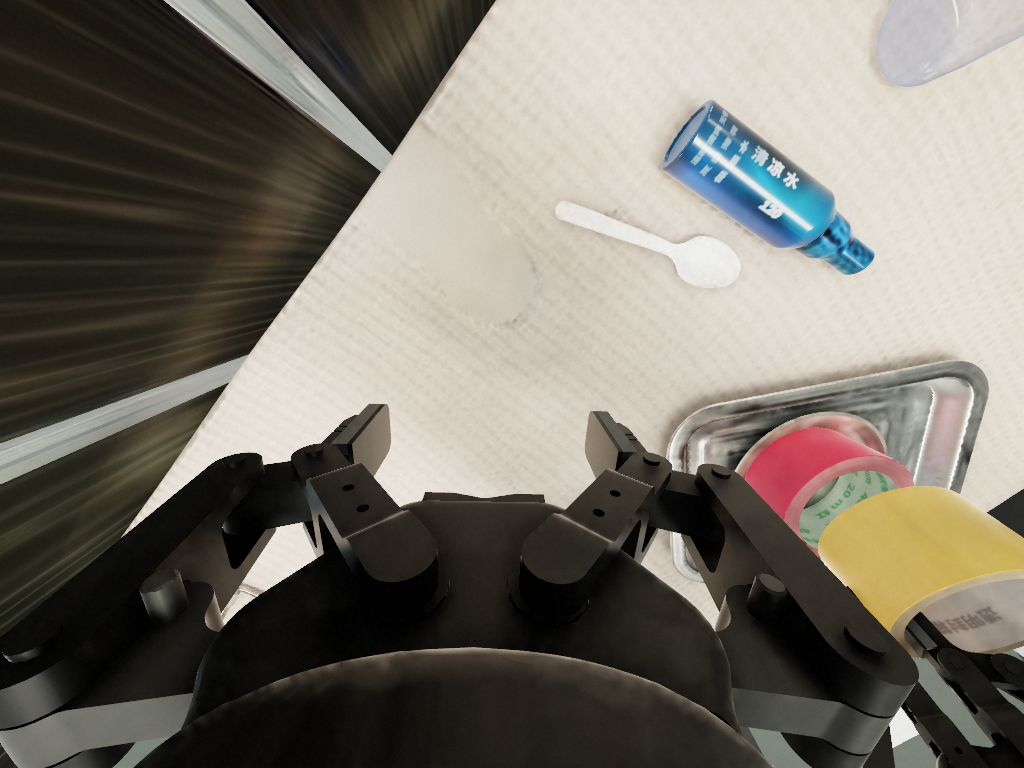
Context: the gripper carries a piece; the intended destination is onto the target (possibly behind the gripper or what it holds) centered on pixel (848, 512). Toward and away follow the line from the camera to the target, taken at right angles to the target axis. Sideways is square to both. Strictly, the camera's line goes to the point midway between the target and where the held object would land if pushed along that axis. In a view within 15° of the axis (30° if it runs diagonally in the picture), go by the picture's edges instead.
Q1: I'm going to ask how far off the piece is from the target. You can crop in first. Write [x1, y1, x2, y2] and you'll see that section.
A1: [654, 370, 1024, 740]
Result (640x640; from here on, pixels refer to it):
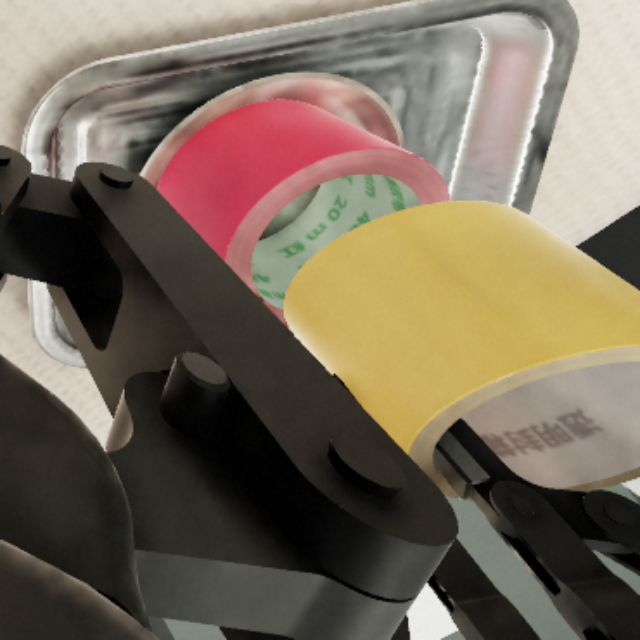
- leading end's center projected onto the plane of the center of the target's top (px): x=345, y=240
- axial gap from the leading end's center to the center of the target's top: 25.7 mm
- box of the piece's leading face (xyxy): [282, 200, 544, 351]

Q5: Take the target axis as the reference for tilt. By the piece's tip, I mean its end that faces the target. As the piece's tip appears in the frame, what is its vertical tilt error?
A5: Tip tilted up

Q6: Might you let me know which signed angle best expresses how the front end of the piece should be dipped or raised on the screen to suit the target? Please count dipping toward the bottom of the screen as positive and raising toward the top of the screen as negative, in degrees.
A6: +10°
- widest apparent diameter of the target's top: 244 px
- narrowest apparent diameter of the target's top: 163 px
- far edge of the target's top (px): x=405, y=294

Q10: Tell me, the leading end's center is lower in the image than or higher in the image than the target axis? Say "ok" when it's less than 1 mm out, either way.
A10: higher

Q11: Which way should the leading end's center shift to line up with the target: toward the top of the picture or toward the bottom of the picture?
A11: down
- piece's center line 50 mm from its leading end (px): x=547, y=412
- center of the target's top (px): x=337, y=247
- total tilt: 10°
